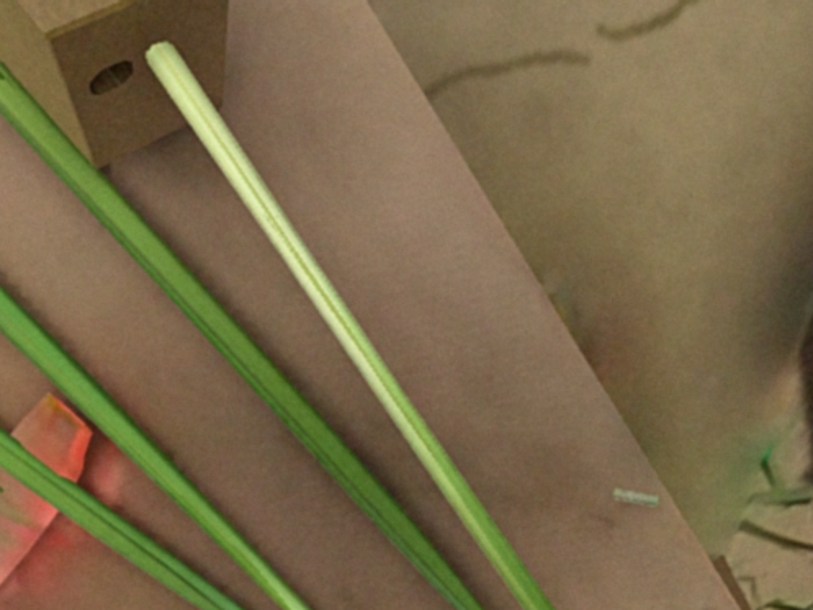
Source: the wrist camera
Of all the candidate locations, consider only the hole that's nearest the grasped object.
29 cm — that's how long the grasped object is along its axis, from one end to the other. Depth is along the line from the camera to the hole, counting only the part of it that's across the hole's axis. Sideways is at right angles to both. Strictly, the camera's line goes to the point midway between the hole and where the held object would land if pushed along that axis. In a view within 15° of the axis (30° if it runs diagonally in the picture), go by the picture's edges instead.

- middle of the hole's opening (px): (111, 78)
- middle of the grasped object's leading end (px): (155, 46)
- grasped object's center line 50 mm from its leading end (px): (362, 351)
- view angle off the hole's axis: 72°
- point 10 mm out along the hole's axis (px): (165, 145)
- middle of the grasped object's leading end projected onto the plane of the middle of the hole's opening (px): (139, 25)

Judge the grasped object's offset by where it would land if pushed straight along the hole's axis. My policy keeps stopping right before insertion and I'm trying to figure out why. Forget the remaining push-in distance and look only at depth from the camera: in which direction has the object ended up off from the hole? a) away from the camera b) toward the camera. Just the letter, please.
b

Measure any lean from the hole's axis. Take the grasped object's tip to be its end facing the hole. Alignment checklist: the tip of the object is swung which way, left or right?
right

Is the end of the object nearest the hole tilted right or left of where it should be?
right

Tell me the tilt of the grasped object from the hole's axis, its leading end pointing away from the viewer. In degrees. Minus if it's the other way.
13

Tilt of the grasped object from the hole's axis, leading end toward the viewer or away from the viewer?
away
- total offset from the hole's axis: 13.1 mm
